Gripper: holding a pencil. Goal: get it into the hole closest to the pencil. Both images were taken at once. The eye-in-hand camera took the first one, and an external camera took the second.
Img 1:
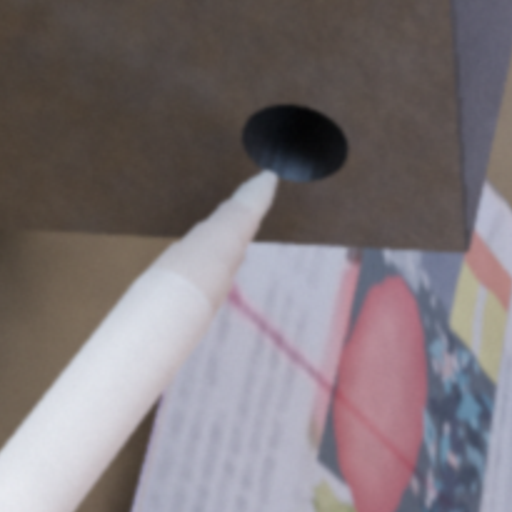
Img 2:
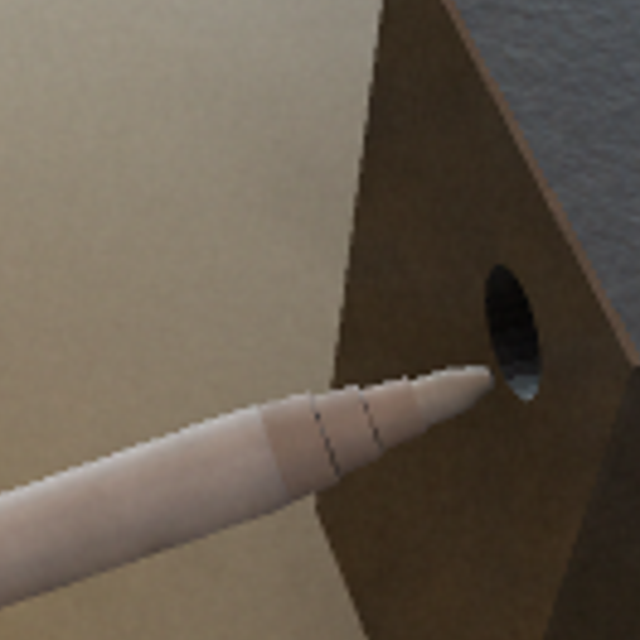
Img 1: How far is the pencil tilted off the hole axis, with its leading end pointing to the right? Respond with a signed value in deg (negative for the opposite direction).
+15

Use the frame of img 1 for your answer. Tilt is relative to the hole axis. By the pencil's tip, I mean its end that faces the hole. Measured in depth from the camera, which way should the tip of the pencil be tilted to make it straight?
Away from the camera

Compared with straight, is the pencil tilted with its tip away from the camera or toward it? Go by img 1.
It's tilted with its tip toward the camera.

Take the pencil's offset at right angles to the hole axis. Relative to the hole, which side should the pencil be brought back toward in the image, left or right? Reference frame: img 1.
Right

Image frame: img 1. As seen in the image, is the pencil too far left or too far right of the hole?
Too far left

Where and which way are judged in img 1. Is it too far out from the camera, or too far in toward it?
Too far out from the camera, 3 mm.

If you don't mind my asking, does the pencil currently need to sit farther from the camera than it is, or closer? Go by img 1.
closer
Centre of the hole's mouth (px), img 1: (294, 144)
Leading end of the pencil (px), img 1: (272, 174)
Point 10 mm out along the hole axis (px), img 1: (268, 223)
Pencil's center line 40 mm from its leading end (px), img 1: (30, 490)
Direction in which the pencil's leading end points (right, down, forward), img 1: [0.58, -0.73, 0.36]
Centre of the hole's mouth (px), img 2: (512, 332)
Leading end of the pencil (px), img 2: (494, 377)
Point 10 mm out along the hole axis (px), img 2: (384, 362)
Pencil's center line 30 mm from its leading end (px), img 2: (107, 514)
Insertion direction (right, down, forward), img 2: [0.94, -0.23, 0.24]
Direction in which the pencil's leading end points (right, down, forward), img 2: [0.94, -0.34, -0.02]
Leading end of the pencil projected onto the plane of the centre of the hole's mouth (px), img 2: (519, 371)
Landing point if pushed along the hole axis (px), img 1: (277, 160)
